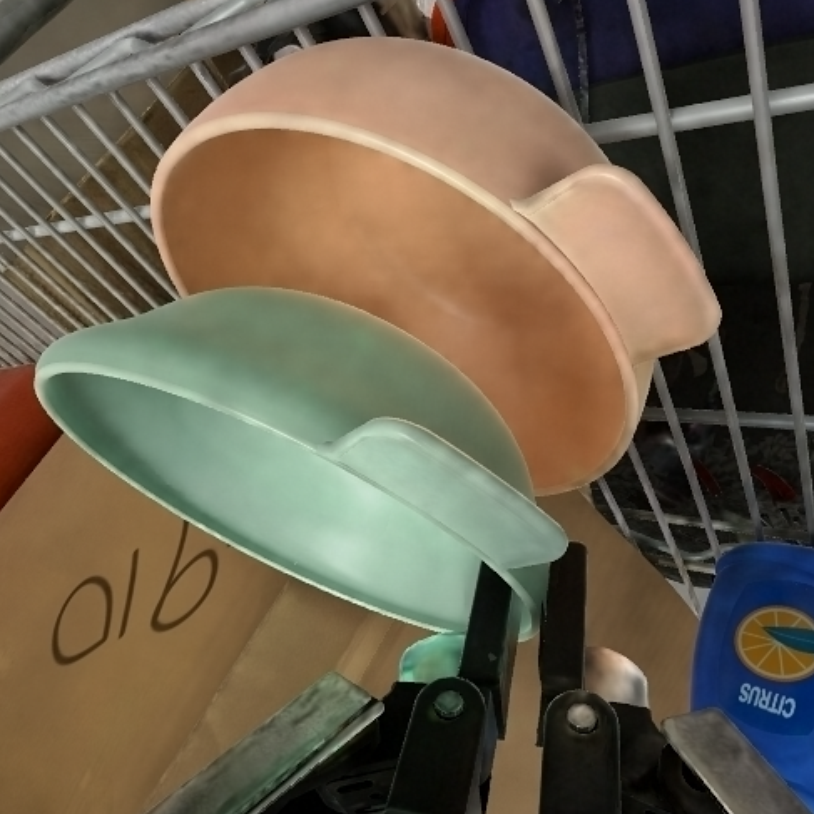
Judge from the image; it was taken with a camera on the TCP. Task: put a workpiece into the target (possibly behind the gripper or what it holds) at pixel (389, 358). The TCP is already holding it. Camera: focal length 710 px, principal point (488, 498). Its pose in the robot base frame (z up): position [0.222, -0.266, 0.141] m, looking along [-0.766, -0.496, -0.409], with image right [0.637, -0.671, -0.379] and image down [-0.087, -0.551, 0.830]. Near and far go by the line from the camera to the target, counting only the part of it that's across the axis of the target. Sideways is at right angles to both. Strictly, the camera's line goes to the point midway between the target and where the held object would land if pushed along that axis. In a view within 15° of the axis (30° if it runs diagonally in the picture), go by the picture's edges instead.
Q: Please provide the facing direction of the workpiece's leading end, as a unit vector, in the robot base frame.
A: [0.04, 0.04, -1.00]
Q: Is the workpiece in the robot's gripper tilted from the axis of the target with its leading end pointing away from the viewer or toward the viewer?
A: toward
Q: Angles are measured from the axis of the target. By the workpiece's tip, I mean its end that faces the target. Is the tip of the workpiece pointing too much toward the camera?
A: Yes
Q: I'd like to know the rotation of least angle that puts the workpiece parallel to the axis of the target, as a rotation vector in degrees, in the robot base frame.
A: [-2, 2, 0]
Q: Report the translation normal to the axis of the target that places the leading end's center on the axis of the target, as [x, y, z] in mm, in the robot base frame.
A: [11.0, 4.7, 0.0]
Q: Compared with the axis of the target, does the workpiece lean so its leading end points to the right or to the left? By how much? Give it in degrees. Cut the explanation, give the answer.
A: 1 deg left
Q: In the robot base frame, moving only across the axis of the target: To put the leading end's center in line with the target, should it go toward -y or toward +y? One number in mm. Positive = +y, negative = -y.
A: +4.7
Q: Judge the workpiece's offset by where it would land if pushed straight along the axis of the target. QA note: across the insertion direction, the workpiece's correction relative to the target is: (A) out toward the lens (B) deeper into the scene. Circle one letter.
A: A
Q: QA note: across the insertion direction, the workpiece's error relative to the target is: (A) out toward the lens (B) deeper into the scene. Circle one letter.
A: B
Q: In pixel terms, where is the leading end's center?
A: (369, 399)
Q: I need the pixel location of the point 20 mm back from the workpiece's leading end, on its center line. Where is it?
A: (332, 466)
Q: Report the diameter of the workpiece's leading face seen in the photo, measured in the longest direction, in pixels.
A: 333
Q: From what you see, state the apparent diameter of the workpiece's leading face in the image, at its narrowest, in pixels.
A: 135
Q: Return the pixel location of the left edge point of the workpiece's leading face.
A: (218, 314)
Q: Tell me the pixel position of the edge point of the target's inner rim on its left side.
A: (159, 218)
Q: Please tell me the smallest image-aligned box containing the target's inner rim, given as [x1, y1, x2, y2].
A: [161, 133, 626, 493]
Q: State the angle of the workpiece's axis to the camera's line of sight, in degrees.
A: 66
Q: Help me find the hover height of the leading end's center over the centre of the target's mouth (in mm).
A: 6.0
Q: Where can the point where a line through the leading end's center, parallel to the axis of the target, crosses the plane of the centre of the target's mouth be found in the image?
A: (379, 380)
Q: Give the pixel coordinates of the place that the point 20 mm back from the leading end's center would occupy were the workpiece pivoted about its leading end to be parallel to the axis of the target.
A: (331, 464)
